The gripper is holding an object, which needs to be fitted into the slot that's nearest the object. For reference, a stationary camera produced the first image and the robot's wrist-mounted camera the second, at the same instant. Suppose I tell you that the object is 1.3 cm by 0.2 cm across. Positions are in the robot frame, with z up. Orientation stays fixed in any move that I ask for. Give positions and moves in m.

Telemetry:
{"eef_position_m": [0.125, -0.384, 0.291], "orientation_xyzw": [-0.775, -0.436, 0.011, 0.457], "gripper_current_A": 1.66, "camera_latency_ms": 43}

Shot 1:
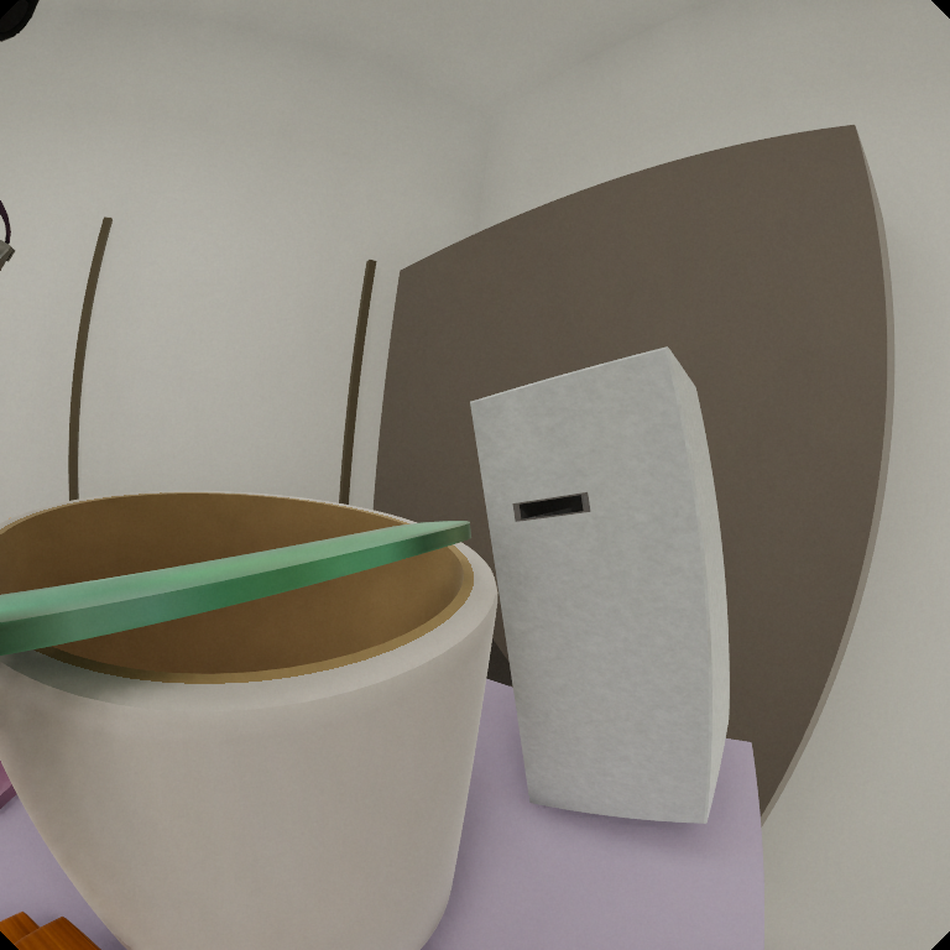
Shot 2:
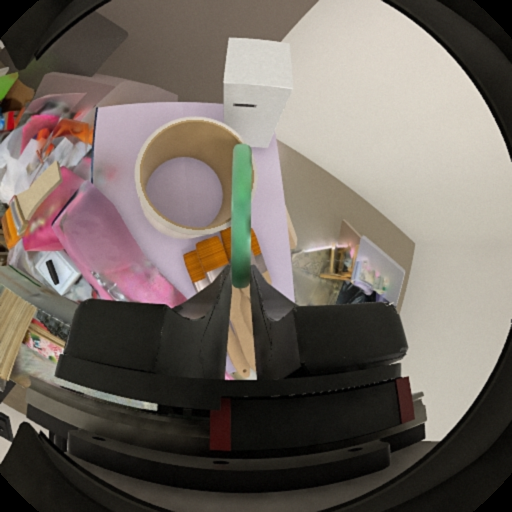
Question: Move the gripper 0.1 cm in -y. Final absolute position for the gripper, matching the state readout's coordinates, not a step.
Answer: [0.125, -0.385, 0.291]
